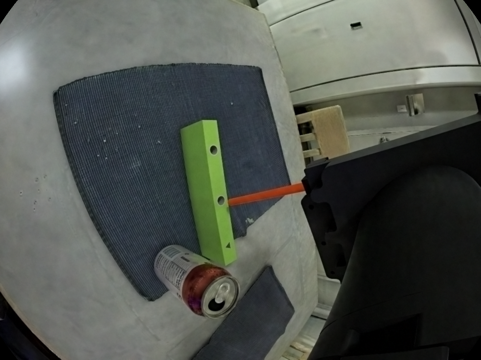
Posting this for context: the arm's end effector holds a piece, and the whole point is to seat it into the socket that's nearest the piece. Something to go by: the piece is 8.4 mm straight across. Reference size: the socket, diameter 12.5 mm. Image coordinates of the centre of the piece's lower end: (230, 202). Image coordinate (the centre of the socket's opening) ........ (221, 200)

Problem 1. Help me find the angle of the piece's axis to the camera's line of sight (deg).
40.5
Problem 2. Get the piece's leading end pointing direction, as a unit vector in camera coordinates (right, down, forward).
[-0.68, 0.21, 0.71]
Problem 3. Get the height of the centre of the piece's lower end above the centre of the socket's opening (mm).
19.9
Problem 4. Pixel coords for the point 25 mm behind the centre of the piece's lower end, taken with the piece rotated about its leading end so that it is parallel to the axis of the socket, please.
(244, 203)
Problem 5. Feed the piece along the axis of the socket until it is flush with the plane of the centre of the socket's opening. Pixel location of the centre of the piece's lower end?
(220, 201)
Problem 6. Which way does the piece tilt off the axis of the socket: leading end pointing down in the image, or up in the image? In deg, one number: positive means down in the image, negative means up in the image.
11.5
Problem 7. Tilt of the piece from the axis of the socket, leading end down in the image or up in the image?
down
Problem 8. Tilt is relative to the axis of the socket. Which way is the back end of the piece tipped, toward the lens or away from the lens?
Toward the lens
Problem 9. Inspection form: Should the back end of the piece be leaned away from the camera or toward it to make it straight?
The back end should be leaned 4.0° away from the camera.
